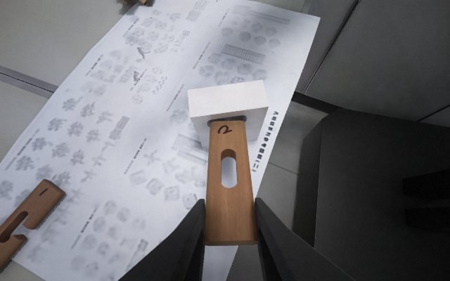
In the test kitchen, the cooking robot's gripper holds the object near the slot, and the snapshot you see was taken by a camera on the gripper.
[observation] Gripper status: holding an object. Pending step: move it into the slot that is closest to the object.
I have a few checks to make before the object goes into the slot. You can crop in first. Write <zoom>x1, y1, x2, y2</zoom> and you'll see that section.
<zoom>160, 60, 350, 250</zoom>
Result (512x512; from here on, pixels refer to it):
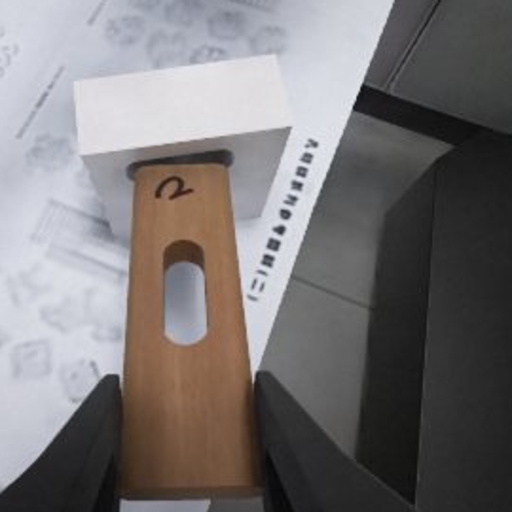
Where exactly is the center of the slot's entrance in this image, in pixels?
(180, 166)
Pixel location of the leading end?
(181, 176)
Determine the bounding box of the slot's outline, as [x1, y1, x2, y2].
[125, 149, 234, 181]
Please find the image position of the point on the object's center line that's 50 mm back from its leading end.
(185, 318)
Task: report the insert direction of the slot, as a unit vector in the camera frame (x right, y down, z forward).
[-0.14, -0.92, 0.36]
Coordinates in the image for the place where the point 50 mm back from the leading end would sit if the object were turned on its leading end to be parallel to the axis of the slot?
(207, 339)
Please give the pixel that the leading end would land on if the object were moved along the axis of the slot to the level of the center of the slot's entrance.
(179, 166)
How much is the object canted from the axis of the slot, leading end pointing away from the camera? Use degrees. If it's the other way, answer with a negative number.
21
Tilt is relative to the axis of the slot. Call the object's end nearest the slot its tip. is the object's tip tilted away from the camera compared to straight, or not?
yes
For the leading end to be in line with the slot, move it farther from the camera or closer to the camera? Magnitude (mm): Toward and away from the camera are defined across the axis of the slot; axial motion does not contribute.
farther, 0.4 mm
